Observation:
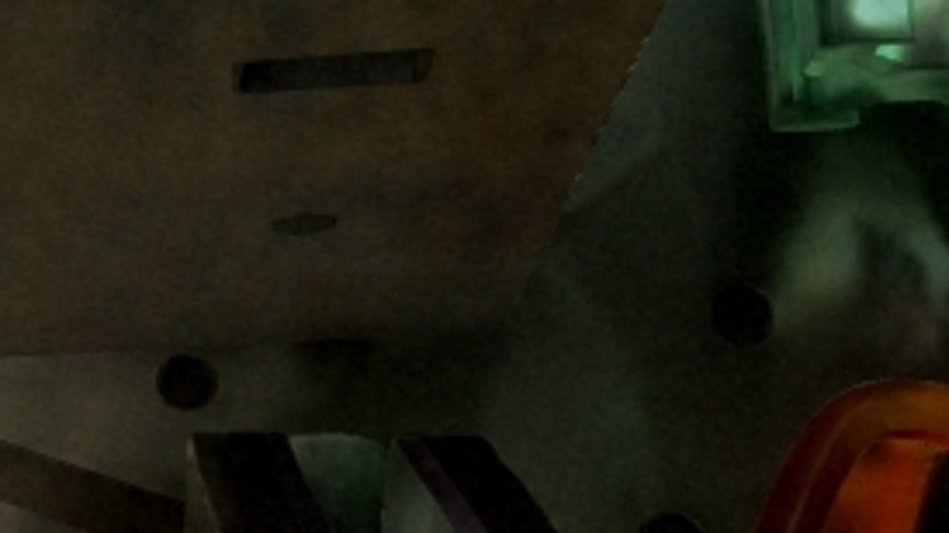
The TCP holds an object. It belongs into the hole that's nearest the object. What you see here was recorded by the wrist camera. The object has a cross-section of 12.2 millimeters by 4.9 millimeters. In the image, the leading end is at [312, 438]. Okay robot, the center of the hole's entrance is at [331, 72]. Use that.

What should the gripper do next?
Swing the object's tail end 3.0 degrees to the near side, pivoting on its leading end. Roll it 11.6 degrees counterclockwise, as seen from its tail end. Move the object 3.6 mm right and 7.3 mm to the near side. Then push it straight in.
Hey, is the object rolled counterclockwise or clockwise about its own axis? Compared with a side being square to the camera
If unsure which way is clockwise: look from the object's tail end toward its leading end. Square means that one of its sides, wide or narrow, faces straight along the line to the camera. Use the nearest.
clockwise
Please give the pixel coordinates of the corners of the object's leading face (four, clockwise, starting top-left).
[236, 445], [252, 433], [390, 431], [371, 444]
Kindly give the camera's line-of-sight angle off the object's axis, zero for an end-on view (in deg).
79.6
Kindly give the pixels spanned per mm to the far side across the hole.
5.0
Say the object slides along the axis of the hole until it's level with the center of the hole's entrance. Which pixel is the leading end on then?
[286, 111]
